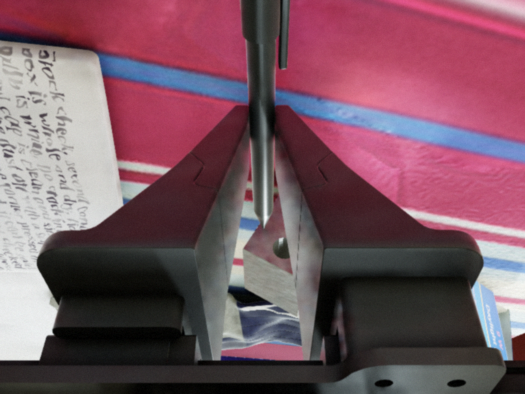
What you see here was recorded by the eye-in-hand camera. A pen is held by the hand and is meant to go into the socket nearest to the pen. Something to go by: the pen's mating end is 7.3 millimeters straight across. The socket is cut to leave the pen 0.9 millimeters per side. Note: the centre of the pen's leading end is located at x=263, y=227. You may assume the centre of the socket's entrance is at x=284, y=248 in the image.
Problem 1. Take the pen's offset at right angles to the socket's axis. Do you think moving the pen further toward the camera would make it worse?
No
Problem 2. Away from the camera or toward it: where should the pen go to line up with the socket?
Toward it
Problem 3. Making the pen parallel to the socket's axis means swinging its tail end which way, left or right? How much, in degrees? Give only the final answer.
Right, 1°
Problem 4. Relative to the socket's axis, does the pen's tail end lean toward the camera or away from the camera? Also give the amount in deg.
Toward, 1°
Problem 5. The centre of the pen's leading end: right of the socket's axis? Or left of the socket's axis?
Left
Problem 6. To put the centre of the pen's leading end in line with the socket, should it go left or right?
Right
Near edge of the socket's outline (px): x=284, y=259
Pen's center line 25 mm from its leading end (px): x=263, y=194
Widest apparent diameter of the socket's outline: 24 px
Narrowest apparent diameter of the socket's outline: 21 px
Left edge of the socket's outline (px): x=272, y=247
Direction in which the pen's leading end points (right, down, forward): [0.01, 0.52, 0.86]
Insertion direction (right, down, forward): [-0.01, 0.53, 0.85]
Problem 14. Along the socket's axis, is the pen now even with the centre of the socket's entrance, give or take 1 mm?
Yes
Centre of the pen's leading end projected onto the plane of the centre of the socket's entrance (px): x=263, y=228
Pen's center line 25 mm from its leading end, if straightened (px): x=264, y=193
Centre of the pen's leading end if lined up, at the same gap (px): x=284, y=247
